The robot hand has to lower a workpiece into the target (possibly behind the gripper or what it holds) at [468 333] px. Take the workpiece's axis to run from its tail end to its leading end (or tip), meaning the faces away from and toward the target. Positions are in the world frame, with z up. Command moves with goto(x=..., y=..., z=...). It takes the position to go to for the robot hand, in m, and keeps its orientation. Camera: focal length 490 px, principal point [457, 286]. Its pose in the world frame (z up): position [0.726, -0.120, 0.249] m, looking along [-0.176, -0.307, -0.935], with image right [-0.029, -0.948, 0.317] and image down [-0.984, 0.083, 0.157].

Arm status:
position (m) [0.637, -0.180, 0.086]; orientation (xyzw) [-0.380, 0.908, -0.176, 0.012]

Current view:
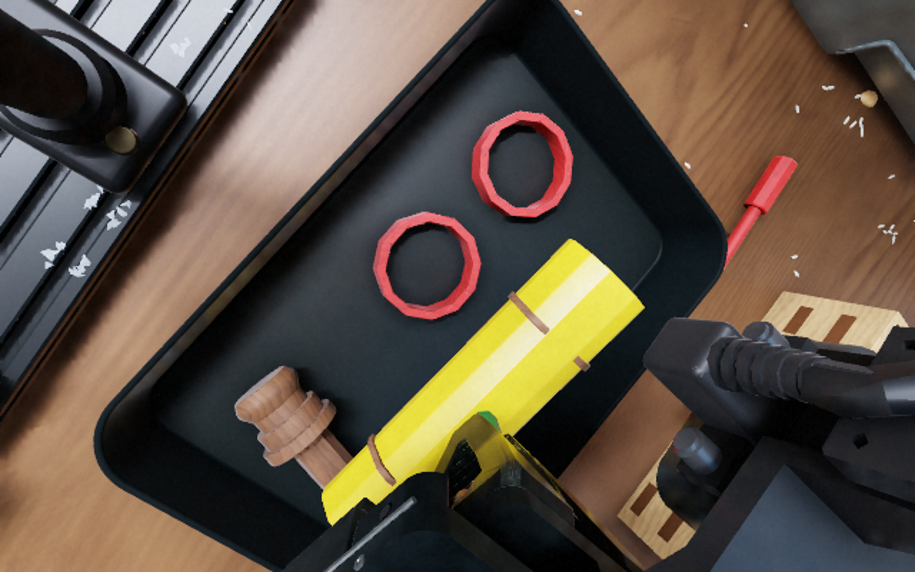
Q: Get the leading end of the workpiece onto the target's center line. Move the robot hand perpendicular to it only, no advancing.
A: goto(x=0.661, y=-0.184, z=0.086)
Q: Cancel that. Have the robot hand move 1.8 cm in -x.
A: goto(x=0.619, y=-0.180, z=0.086)
